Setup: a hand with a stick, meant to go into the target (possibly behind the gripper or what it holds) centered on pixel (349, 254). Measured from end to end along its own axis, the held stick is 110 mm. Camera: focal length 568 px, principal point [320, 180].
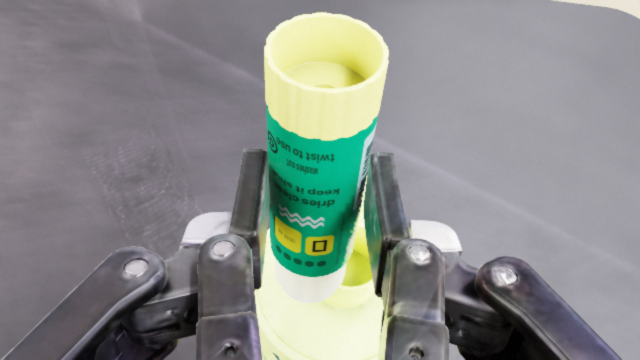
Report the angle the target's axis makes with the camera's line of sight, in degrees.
21.4
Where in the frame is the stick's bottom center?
[309, 274]
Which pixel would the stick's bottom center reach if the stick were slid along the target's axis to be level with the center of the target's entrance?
[308, 283]
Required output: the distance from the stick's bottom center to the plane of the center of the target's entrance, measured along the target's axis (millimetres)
11.2
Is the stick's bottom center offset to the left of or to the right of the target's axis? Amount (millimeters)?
14.6 mm left
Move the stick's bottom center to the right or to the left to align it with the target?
Right
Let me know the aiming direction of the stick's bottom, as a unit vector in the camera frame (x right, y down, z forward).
[-0.05, 0.62, 0.78]
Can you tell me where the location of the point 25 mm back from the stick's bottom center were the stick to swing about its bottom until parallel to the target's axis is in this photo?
[311, 251]
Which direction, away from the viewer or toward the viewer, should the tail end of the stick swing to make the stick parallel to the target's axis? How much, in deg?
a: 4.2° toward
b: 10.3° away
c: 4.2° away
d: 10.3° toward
d
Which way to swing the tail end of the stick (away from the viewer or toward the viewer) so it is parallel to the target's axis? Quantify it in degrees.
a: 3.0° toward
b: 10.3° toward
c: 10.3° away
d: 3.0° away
b
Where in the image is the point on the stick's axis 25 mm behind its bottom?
[312, 239]
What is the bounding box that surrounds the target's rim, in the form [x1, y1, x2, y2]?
[316, 224, 382, 286]
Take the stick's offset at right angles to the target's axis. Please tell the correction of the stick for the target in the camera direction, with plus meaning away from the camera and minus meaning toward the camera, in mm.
+15.6 mm
